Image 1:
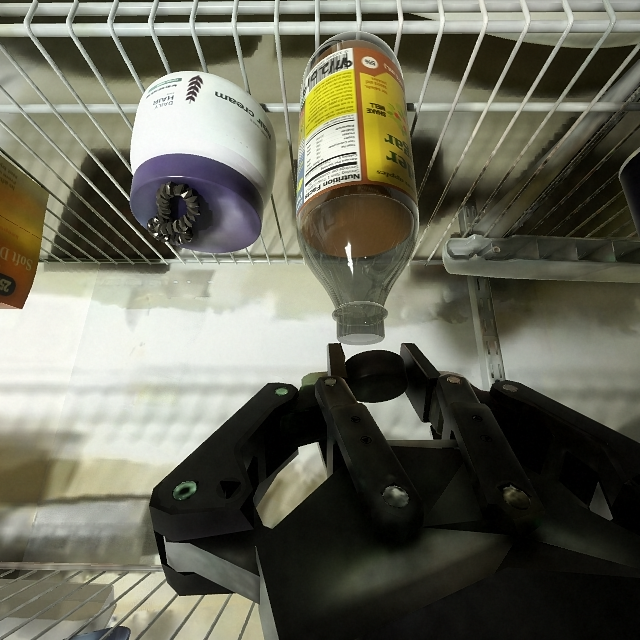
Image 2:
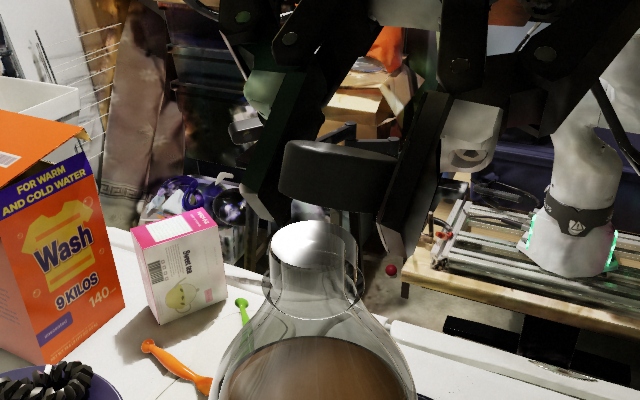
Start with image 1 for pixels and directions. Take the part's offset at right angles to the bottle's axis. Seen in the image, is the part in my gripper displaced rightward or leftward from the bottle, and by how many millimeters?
Rightward, 6.0 mm

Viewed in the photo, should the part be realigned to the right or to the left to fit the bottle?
Left

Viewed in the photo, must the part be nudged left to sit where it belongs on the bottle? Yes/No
Yes

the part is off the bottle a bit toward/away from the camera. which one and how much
toward, 0.9 mm

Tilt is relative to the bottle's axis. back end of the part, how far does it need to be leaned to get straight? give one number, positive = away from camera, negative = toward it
+20°

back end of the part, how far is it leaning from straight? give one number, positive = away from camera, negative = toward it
-20°

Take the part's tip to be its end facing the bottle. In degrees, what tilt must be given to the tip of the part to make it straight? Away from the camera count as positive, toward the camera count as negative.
-20°

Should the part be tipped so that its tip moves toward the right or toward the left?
Its tip should move toward the right.

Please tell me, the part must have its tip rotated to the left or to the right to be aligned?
To the right.
